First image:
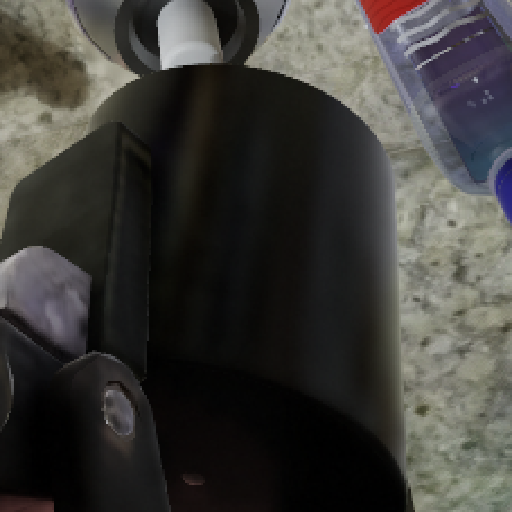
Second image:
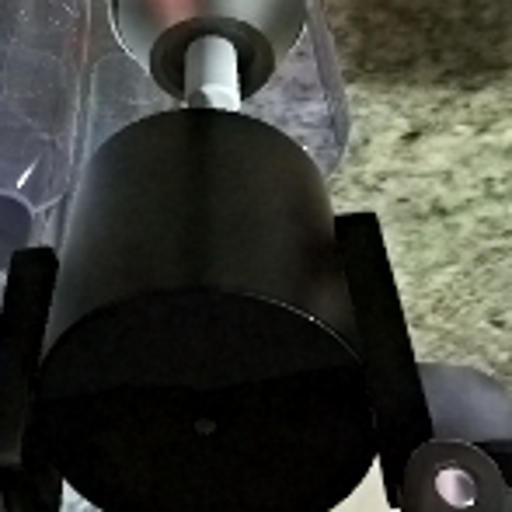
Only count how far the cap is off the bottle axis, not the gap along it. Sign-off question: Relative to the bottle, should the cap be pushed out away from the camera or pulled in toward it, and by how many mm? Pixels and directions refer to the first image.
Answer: In toward the camera, 2.3 mm
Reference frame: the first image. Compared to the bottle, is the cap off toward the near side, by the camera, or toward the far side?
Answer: Toward the far side, 2.3 mm.
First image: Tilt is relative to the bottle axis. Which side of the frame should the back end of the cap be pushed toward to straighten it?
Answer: Right
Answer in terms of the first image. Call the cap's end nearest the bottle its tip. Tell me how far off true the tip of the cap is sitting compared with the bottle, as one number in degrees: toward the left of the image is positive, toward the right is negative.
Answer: -15°
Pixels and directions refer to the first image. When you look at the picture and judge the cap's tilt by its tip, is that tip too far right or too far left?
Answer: The tip is too far right.
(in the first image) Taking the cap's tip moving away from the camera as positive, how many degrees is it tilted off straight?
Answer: -7°
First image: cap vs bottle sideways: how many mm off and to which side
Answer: 3.8 mm, right
